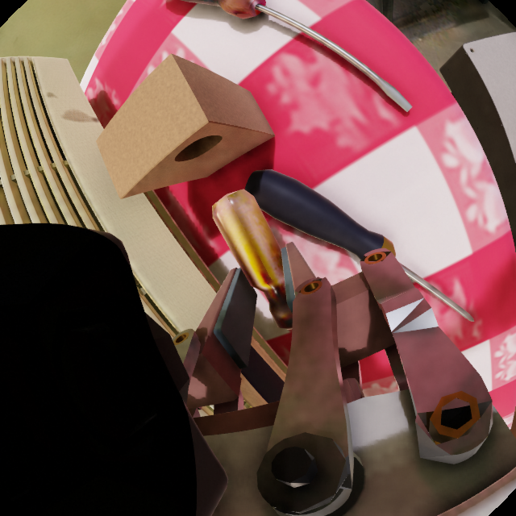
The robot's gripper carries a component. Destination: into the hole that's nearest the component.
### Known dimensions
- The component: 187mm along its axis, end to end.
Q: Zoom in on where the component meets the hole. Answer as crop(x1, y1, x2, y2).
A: crop(110, 90, 340, 320)
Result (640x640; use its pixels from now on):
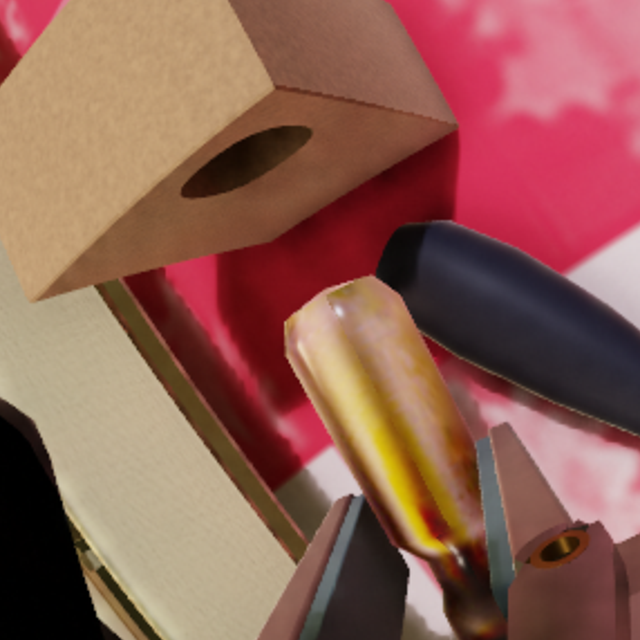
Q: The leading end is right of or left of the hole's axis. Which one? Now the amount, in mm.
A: 1.8 mm right
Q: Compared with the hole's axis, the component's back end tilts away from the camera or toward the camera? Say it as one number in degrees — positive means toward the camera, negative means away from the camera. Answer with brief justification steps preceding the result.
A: If it were straight, the component would be seen about 86° from end-on
It's seen about 85° from end-on
Its back end leans 86 - 85 = 1° toward the camera, so its leading end points away from the camera
=> +1
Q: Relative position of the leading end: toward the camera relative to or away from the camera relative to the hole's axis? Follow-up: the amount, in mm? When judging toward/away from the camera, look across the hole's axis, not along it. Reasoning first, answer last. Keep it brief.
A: Leading end at x=323, y=289, hole at x=247, y=162
Gap along the axis ≈ 25.4 mm
Pushed straight in, it lands at x=264, y=175
Its miss has a component of 19.1 px away from the camera
Scale that way ≈ 1.49 px/mm
Offset = 19.1 / 1.49 = 12.8 mm
=> 12.8 mm away
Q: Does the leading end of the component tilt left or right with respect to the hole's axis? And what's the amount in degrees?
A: 1° left
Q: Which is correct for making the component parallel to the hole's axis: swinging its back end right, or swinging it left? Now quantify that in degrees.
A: 1° left
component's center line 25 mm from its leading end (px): x=386, y=405
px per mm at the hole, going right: 5.8
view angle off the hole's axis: 73°
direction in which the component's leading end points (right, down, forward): [-0.47, -0.86, -0.20]
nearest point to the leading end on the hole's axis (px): x=312, y=289
